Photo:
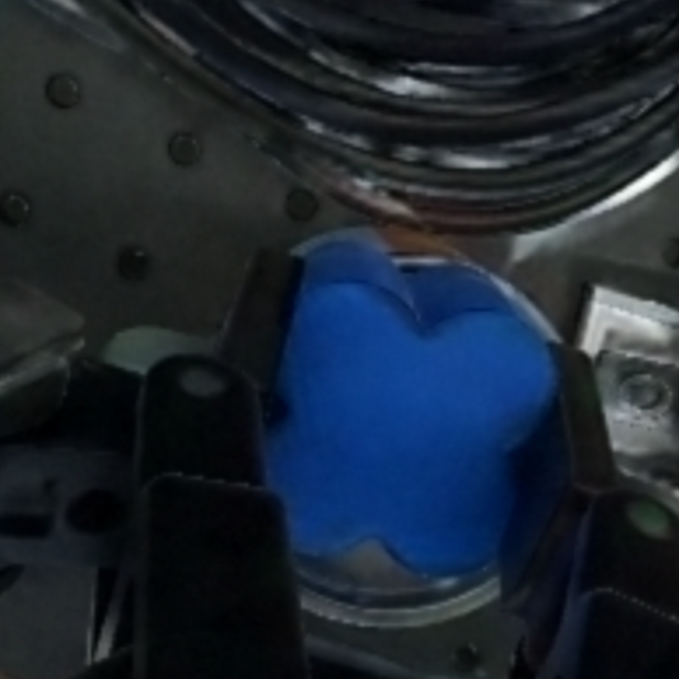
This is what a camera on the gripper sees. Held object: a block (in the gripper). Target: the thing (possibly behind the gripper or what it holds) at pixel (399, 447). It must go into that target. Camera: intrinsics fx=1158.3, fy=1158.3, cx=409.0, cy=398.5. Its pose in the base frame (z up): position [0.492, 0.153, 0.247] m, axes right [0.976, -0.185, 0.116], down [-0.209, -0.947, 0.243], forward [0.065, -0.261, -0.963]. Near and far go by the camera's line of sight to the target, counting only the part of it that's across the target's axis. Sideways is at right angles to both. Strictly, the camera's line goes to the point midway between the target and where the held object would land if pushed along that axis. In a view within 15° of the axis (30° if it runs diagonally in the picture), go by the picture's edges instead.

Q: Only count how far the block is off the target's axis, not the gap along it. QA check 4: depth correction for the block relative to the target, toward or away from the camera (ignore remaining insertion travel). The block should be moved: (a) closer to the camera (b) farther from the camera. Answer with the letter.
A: b
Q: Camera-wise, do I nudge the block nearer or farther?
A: farther
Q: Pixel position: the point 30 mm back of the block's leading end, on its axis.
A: (395, 414)
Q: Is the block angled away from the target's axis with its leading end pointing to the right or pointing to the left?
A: Right
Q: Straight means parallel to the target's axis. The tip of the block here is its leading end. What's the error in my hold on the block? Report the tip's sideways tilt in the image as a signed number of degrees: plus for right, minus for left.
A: 3°
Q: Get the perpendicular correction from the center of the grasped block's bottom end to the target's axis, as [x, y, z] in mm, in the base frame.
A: [-0.3, -14.9, 0.0]
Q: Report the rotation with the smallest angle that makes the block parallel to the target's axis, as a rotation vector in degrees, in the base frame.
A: [0, 3, 0]
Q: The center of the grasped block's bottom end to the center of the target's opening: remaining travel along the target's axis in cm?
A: 0.21 cm
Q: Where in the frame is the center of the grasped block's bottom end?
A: (385, 363)
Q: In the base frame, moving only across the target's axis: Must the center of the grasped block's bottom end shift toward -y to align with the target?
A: Yes
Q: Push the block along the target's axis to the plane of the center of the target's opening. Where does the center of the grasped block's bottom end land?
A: (384, 361)
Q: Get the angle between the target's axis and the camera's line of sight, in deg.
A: 18 degrees
